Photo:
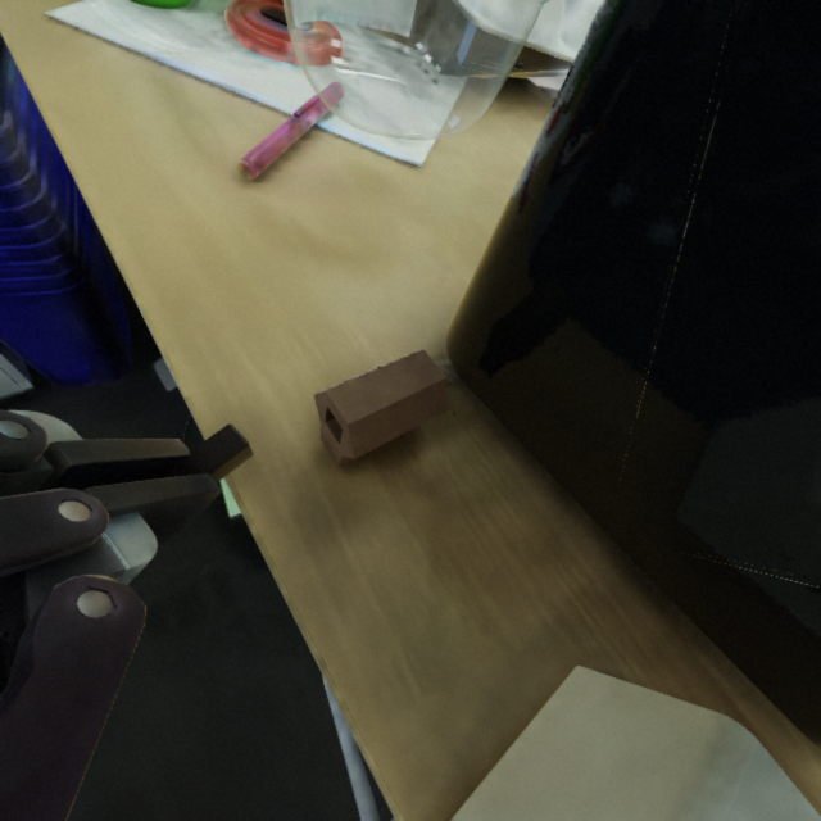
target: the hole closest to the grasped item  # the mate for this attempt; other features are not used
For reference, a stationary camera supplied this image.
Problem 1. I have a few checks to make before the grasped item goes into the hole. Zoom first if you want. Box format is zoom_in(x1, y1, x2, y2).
zoom_in(120, 290, 380, 550)
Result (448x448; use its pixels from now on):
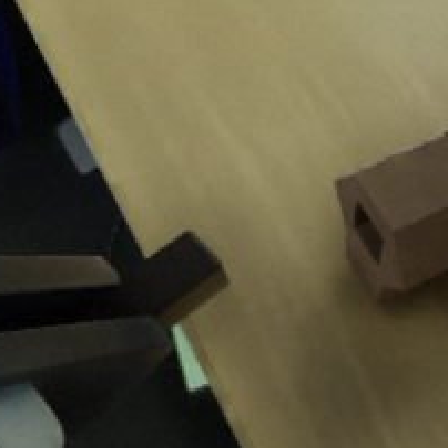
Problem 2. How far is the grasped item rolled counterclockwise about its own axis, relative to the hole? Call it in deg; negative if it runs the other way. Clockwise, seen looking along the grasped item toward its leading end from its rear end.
-3
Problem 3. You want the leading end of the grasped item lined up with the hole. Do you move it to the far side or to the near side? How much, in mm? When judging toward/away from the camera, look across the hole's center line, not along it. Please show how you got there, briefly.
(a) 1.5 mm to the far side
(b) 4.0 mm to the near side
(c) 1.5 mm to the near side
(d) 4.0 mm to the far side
Leading end at (212, 255), hole at (368, 233)
Gap along the axis ≈ 29.6 mm
Pushed straight in, it lands at (355, 193)
Its miss has a component of 5.8 px to the near side
Scale that way ≈ 1.45 px/mm
Offset = 5.8 / 1.45 = 4.0 mm
Answer: d
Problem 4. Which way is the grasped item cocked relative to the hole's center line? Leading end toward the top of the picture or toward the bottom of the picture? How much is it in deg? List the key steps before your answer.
Leading end at (212, 255)
10 mm back along its center line: (163, 290)
If it were straight, that would be at (156, 279)
The difference has a component of 13.2 px toward the bottom of the picture
At about 5.65 px/mm, that's 13.2 / 5.65 = 2.3 mm
Its rear end leans asin(2.3 / 10) = 13° that way, so its leading end points toward the top of the picture
Answer: 13° up
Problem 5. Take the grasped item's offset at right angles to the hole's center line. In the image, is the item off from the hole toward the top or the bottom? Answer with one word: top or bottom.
top
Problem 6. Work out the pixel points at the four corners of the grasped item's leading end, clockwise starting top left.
(189, 226), (224, 264), (233, 283), (201, 247)
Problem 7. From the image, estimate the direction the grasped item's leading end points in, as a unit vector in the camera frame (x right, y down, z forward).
[0.68, -0.60, 0.42]
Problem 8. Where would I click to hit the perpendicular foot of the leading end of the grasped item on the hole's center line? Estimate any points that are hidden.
(230, 297)
